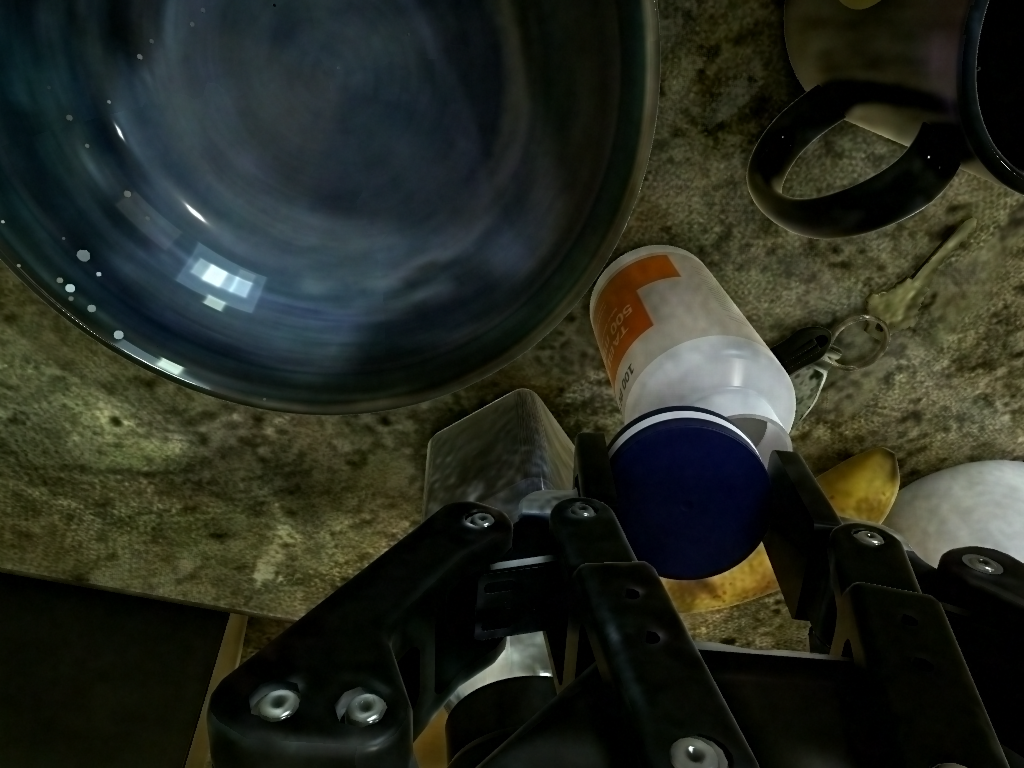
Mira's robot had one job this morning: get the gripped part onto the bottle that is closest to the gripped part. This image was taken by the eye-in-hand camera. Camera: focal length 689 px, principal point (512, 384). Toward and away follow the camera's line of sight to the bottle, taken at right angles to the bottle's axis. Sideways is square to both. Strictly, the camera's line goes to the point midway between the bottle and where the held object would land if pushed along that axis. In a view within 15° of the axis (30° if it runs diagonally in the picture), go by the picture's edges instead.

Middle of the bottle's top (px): (734, 461)
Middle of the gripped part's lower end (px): (678, 482)
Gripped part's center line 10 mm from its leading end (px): (684, 499)
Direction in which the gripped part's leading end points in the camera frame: [0.10, -0.27, 0.96]
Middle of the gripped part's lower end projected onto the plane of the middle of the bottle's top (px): (663, 444)
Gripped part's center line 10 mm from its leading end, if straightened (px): (689, 509)
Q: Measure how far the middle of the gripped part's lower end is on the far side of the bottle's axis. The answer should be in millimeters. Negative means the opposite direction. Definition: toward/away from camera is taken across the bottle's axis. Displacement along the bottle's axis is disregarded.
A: -15
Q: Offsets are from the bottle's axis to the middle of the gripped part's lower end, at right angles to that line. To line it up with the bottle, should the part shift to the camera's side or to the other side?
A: the other side
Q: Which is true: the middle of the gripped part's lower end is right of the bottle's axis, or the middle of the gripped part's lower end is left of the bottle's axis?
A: Left
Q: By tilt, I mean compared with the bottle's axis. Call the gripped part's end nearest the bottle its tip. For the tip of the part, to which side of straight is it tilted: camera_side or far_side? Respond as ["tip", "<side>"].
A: ["tip", "far_side"]
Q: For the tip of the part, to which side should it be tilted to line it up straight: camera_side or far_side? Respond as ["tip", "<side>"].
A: ["tip", "camera_side"]
